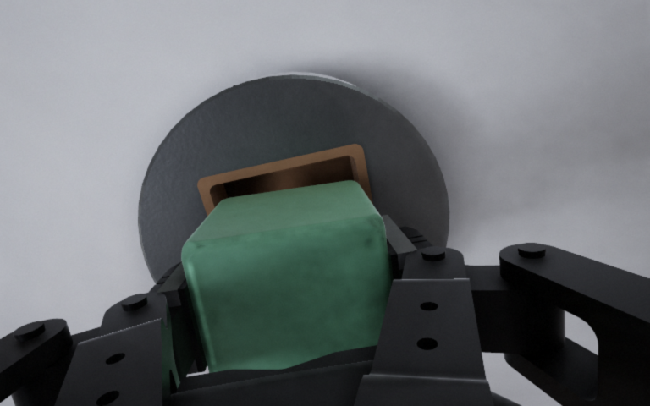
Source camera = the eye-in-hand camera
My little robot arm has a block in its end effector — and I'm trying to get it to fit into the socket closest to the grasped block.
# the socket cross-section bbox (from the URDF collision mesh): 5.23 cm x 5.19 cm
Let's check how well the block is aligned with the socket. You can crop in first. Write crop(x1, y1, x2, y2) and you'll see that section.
crop(80, 26, 460, 406)
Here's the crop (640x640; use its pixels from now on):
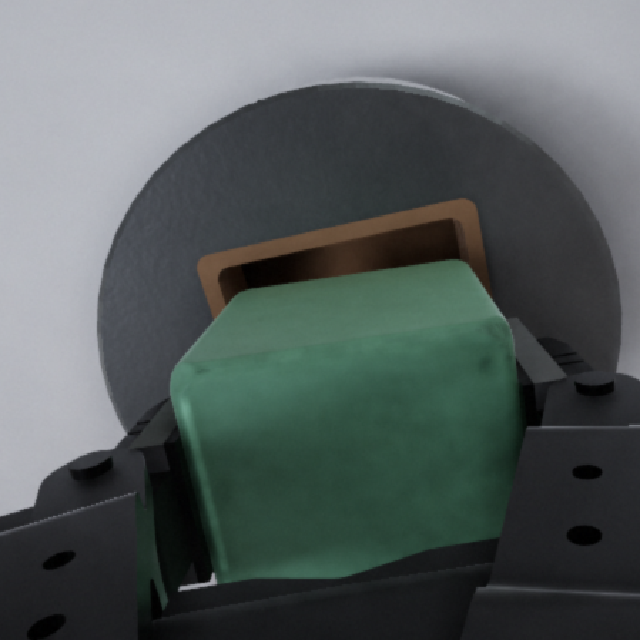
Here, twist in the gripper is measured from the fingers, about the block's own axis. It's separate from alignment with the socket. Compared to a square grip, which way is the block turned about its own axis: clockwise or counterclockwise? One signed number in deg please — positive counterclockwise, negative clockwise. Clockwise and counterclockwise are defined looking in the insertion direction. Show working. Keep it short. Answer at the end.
Across its leading end, its midline runs from (258, 398) to (479, 365)
Square in the fingers, that would run from (258, 399) to (479, 364)
So it's rolled about 0°
Answer: 0
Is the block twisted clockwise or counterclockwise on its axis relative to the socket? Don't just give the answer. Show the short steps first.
Across its leading end, its midline runs from (258, 398) to (479, 365)
Matched to the socket, that would run from (260, 406) to (477, 357)
So it's rolled about 4° clockwise
Answer: Clockwise
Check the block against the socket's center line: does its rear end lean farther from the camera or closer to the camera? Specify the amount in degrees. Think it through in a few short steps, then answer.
If it were straight, the block would be seen about 27° from end-on
It's seen about 21° from end-on
Its rear end leans 27 - 21 = 6° closer to the camera, so its leading end points farther from the camera
Answer: Closer, 6°
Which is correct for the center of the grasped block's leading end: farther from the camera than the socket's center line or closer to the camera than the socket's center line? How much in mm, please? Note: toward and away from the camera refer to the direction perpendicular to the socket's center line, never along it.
Farther, 3.3 mm
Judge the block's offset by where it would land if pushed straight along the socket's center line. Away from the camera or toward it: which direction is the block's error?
Away from the camera.
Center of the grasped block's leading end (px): (368, 381)
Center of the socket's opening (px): (366, 355)
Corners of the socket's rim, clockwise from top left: (214, 270), (460, 215), (501, 430), (283, 478)
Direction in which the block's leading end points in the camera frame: [-0.05, -0.24, 0.97]
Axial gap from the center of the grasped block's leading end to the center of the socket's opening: 6.2 mm
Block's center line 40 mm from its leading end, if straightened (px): (370, 500)
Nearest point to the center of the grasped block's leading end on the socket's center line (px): (366, 367)
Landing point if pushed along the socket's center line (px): (368, 369)
